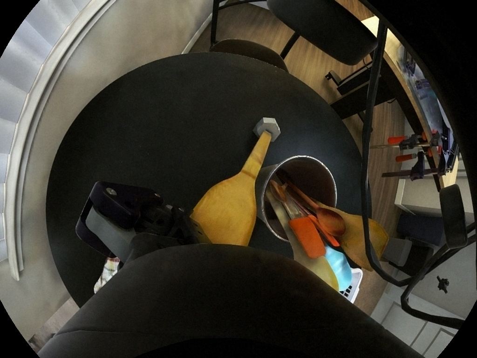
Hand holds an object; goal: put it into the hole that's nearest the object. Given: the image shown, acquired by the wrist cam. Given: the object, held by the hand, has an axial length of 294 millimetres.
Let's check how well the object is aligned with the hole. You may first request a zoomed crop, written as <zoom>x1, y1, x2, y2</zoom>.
<zoom>200, 90, 300, 190</zoom>
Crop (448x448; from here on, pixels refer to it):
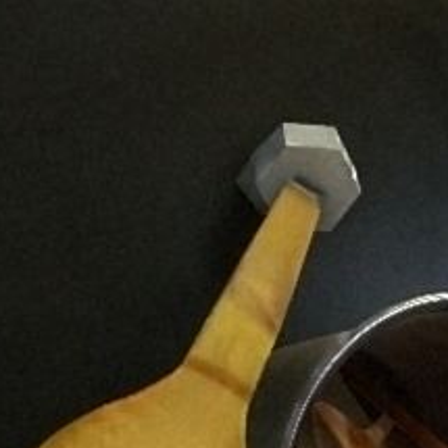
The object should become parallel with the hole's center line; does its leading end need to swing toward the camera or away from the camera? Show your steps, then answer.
Leading end at [302, 197]
50 mm back along its center line: [283, 236]
If it were straight, that would be at [309, 247]
The difference has a component of 12.8 px toward the camera
At about 2.15 px/mm, that's 12.8 / 2.15 = 6.0 mm
Its rear end leans asin(6.0 / 50) = 7° that way, so its leading end points away from the camera
So: toward
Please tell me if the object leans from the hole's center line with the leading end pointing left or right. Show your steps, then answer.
Leading end at [302, 197]
50 mm back along its center line: [283, 236]
If it were straight, that would be at [309, 247]
The difference has a component of 24.0 px left
At about 2.43 px/mm, that's 24.0 / 2.43 = 9.9 mm
Its rear end leans asin(9.9 / 50) = 11° that way, so its leading end points right
So: right
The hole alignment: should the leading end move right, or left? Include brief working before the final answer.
Leading end at [302, 197], hole at [308, 189]
Gap along the axis ≈ 2.7 mm
Pushed straight in, it lands at [302, 194]
Its miss has a component of 7.2 px left
Scale that way ≈ 2.14 px/mm
Offset = 7.2 / 2.14 = 3.4 mm
So: right
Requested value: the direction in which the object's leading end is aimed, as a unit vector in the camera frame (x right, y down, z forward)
[0.30, -0.53, 0.79]
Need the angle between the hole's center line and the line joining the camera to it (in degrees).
24 degrees
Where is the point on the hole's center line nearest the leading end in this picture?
[309, 191]
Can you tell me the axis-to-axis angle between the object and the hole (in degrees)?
13 degrees
